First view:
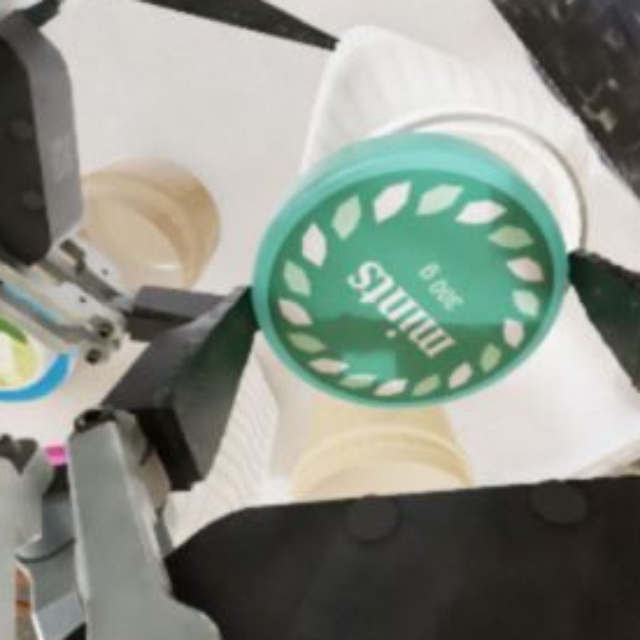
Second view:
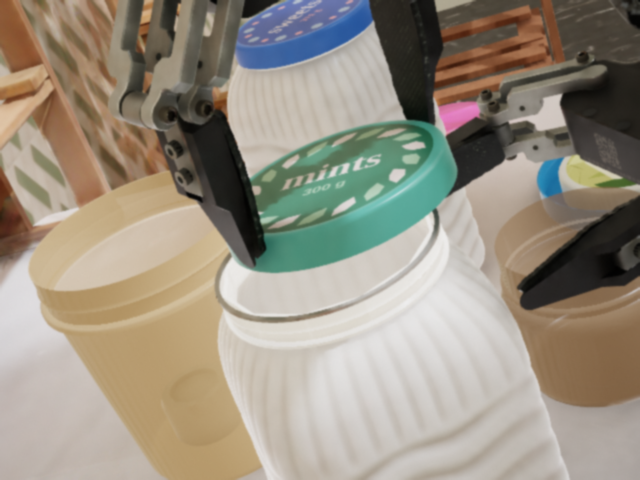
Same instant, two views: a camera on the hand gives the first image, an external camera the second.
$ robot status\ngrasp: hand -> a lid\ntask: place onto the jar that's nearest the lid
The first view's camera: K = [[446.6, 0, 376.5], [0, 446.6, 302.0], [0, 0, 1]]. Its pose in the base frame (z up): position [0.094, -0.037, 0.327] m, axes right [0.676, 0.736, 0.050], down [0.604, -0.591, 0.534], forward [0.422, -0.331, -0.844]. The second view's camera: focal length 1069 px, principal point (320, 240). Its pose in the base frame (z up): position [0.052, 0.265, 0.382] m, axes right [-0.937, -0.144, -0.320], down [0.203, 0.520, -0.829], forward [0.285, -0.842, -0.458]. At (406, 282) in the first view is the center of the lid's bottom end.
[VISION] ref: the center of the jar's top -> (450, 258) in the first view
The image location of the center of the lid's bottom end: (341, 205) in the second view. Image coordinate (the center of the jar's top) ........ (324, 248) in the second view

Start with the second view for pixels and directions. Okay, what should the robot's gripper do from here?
Tilt the lid's back end 4° towards the camera, pivoting on its leading end. Shift the lid 0.011 m left and 0.010 m towards the camera. Then push it straight on.
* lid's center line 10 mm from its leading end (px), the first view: (410, 301)
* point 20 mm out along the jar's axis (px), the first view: (464, 291)
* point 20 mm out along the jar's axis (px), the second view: (306, 201)
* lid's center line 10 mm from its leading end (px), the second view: (332, 182)
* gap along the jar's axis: 0.008 m
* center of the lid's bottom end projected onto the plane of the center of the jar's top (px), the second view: (348, 225)
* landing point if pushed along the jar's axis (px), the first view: (403, 269)
